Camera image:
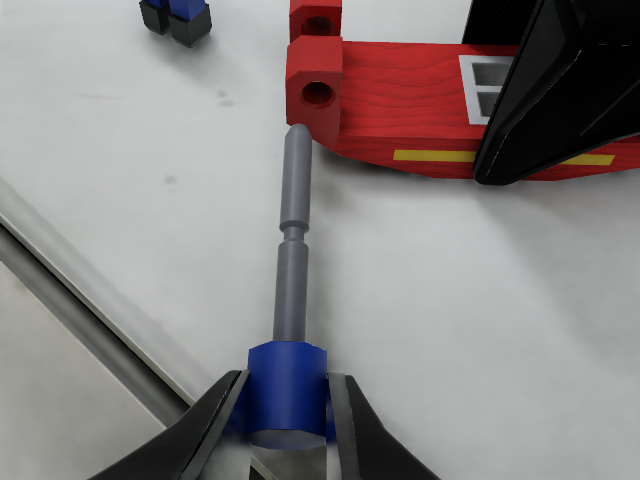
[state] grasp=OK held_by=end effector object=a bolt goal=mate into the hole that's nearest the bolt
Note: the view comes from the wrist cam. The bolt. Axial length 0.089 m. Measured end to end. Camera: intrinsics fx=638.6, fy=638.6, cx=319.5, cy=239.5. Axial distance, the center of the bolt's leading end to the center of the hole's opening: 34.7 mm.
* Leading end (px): (299, 128)
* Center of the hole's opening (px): (318, 29)
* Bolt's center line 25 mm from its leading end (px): (295, 199)
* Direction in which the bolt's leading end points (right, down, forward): [0.02, -0.86, 0.51]
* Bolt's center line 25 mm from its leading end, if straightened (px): (296, 197)
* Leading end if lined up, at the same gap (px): (316, 111)
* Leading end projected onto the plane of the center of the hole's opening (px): (301, 47)
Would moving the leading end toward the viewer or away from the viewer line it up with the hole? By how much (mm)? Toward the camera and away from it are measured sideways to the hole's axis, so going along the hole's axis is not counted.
7.3 mm toward
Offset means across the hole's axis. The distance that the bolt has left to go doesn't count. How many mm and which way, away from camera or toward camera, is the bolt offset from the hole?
7.3 mm away from the camera.
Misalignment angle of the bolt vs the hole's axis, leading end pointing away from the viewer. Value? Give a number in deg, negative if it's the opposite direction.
-1.7
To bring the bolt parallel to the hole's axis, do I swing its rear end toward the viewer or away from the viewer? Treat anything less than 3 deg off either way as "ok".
ok
